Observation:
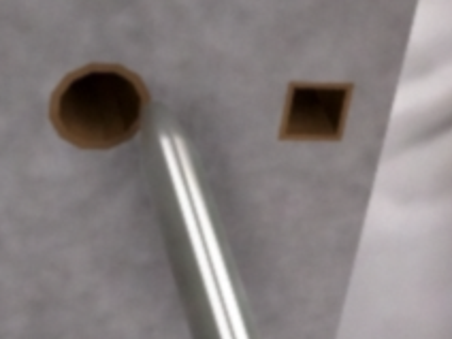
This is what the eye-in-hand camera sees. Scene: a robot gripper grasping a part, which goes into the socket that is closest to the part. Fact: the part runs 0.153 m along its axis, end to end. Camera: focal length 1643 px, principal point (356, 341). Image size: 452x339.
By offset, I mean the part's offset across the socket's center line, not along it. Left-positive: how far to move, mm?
4.3 mm

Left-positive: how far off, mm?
-4.3 mm

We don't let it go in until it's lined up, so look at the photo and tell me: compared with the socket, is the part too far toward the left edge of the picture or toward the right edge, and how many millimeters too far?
Toward the right edge, 4.3 mm

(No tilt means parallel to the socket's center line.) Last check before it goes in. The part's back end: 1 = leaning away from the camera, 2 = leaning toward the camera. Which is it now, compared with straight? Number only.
1

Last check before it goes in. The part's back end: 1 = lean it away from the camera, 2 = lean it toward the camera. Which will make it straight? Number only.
2

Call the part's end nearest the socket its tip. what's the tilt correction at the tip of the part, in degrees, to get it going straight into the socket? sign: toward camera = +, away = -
-10°
